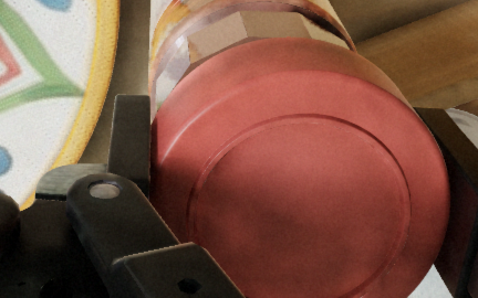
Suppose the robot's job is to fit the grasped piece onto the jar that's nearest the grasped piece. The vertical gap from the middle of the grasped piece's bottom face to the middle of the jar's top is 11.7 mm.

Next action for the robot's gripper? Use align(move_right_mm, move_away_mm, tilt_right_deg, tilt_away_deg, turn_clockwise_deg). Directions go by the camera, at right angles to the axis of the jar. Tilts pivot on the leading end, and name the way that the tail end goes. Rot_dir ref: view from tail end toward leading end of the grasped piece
align(-0.7, -0.5, -2, 6, 0)
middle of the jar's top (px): [268, 142]
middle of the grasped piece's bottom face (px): [280, 171]
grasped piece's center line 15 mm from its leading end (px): [294, 205]
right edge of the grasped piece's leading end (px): [418, 131]
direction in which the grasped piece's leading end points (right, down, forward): [0.00, -0.30, 0.95]
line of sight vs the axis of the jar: 29.8 deg
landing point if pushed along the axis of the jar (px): [272, 143]
